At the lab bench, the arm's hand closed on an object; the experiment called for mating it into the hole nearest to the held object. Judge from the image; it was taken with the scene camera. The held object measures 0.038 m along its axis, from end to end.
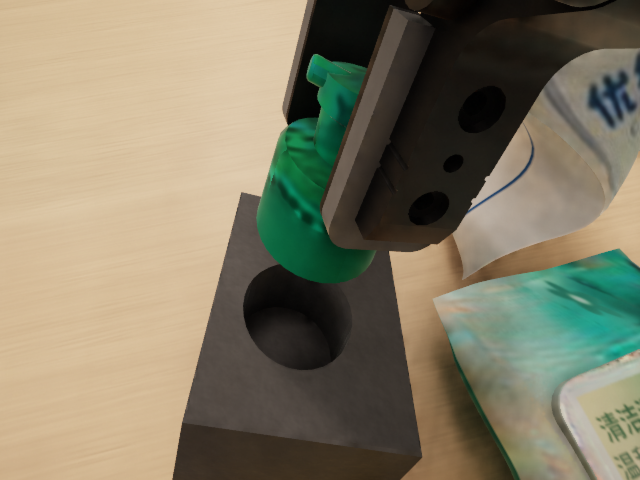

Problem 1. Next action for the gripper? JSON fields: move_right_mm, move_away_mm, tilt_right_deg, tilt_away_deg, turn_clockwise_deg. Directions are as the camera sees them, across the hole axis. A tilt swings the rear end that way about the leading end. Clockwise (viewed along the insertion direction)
{"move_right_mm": 3.1, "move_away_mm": 2.8, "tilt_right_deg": 0, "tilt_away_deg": 0, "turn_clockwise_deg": 0}
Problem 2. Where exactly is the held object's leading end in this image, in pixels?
(317, 228)
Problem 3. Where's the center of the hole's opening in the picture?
(299, 311)
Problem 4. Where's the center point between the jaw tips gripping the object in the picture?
(354, 152)
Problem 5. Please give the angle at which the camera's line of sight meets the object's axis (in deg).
53°
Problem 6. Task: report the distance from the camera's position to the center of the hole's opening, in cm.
12.9 cm
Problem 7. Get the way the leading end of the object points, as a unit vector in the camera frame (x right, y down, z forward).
[-0.27, 0.73, 0.62]
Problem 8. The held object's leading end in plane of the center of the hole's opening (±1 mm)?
No
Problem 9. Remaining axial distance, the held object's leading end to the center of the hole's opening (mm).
32.1 mm
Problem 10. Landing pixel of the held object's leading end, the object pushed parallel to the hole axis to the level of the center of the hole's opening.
(286, 314)
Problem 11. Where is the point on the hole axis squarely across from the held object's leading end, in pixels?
(332, 226)
